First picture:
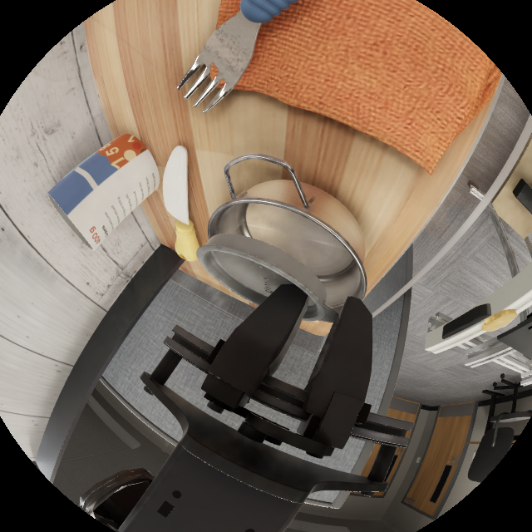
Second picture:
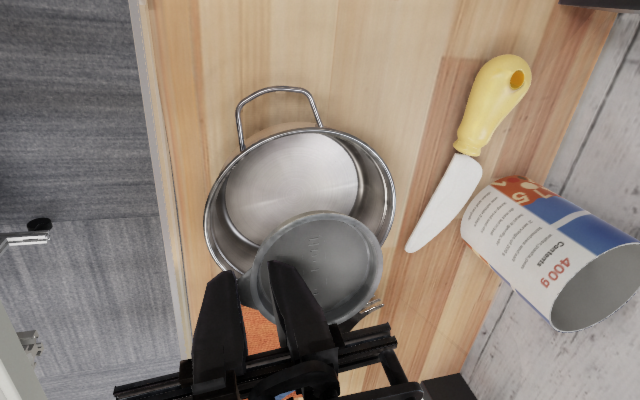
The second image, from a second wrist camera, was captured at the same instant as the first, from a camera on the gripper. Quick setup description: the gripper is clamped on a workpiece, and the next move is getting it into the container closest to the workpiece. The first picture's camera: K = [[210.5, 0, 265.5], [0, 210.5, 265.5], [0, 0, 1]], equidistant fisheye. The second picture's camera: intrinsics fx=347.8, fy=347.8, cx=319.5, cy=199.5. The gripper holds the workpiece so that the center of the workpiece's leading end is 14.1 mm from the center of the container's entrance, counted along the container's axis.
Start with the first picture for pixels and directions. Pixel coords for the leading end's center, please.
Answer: (265, 275)

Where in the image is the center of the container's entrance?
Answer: (279, 272)

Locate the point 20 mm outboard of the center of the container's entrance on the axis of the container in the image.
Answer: (263, 301)

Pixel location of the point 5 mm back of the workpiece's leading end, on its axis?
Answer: (260, 284)

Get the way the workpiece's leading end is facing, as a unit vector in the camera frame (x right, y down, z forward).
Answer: [0.43, -0.82, 0.38]

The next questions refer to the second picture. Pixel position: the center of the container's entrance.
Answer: (306, 223)

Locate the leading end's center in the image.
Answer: (315, 267)

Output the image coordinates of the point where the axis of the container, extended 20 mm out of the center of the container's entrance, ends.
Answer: (316, 247)

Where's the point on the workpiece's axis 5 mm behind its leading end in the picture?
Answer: (317, 272)

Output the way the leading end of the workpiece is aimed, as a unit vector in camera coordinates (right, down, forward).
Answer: [-0.26, -0.36, 0.90]

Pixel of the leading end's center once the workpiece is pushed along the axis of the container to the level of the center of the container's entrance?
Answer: (308, 249)

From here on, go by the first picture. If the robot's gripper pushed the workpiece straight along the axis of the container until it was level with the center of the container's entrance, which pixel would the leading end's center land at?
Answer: (277, 253)

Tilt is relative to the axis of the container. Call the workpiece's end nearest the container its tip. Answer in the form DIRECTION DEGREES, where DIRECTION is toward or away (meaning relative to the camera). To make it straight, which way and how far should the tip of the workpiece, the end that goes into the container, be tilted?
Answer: away 7

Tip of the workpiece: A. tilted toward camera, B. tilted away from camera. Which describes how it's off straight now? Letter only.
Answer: A

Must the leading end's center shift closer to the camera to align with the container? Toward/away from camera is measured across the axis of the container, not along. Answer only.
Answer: no

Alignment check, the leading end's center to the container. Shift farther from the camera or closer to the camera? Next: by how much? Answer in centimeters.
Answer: 1.6 cm farther

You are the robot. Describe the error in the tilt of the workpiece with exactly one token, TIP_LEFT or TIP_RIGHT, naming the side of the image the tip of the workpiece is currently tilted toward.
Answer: TIP_LEFT

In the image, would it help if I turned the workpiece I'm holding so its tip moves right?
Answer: Yes

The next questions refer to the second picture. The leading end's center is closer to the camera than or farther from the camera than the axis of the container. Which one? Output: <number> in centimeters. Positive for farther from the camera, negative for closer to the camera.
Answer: +1.6

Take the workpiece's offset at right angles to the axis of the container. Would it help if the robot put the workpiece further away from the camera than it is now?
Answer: No

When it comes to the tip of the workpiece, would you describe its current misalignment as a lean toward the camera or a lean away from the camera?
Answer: Away
